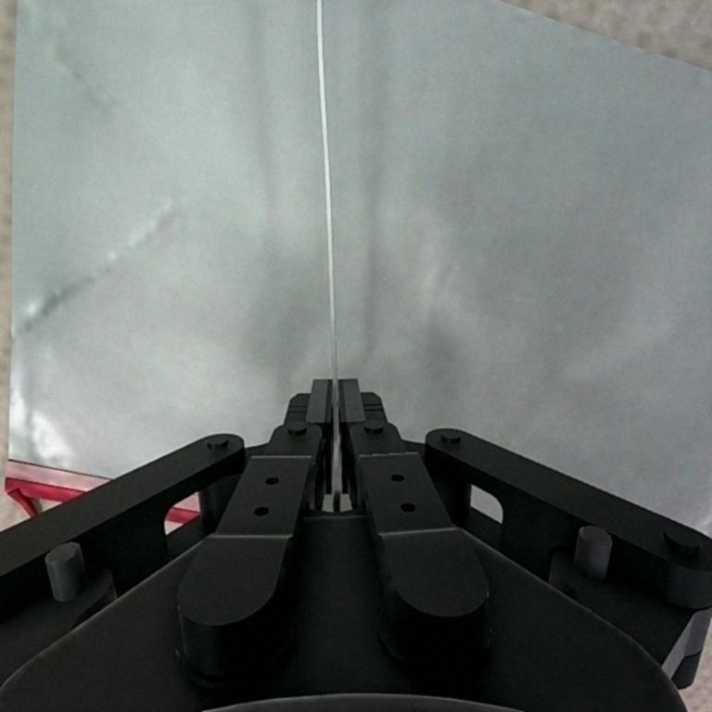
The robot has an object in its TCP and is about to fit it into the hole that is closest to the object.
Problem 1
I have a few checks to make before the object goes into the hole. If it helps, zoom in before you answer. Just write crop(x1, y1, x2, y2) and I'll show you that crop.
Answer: crop(200, 340, 490, 630)
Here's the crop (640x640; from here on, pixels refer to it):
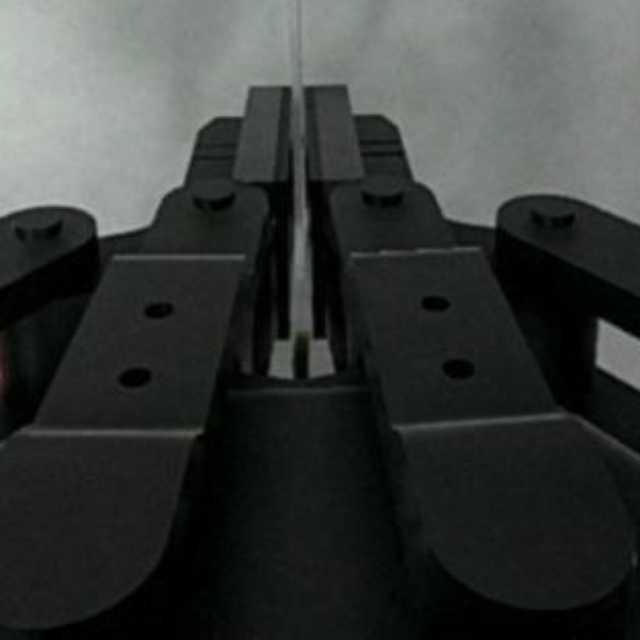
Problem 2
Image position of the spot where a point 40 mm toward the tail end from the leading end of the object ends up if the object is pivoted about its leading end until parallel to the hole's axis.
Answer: [299, 44]
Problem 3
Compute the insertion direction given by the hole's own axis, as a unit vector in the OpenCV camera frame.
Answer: [-0.01, 0.94, 0.33]
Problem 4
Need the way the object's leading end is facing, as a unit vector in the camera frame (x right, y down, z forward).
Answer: [0.01, 0.94, 0.33]
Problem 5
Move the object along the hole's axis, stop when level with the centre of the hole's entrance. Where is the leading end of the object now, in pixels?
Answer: [301, 371]
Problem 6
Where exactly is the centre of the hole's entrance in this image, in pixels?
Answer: [300, 361]
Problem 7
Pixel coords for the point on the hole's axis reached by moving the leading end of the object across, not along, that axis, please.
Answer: [300, 265]
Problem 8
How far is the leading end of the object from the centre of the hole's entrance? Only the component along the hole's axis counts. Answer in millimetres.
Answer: 19 mm
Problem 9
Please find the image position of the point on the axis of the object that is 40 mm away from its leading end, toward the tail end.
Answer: [293, 45]
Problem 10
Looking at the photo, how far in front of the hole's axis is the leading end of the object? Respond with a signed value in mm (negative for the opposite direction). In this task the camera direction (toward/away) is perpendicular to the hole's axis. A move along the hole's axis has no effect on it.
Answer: 3
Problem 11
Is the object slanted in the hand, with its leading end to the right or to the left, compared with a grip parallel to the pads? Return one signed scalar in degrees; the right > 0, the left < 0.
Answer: 1
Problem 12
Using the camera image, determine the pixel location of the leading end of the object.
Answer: [300, 274]
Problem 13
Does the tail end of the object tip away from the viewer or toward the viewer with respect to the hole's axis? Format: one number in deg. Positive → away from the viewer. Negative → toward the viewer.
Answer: 0
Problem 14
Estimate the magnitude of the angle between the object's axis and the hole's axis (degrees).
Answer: 1°
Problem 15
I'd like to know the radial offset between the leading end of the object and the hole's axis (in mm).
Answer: 3 mm
